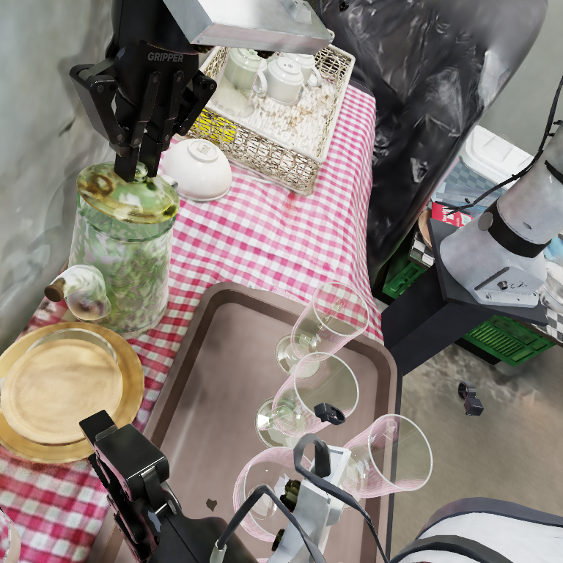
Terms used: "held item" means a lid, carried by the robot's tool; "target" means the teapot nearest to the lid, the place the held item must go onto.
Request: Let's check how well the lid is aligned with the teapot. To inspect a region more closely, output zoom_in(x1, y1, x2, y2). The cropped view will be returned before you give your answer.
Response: zoom_in(20, 100, 210, 290)
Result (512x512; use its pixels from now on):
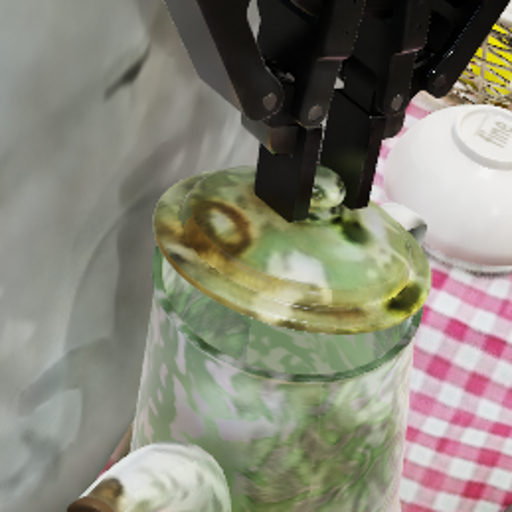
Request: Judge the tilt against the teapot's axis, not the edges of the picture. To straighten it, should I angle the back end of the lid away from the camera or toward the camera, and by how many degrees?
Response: Toward the camera, 12 degrees
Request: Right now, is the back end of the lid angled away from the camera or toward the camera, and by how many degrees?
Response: Away from the camera, 12 degrees
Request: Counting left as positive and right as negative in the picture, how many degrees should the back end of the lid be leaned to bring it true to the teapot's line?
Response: 4°
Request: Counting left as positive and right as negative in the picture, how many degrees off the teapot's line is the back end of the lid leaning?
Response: -4°
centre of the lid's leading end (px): [297, 251]
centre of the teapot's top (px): [293, 279]
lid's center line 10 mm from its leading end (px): [302, 229]
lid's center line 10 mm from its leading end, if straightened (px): [300, 232]
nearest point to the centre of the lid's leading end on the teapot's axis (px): [297, 251]
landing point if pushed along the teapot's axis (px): [294, 280]
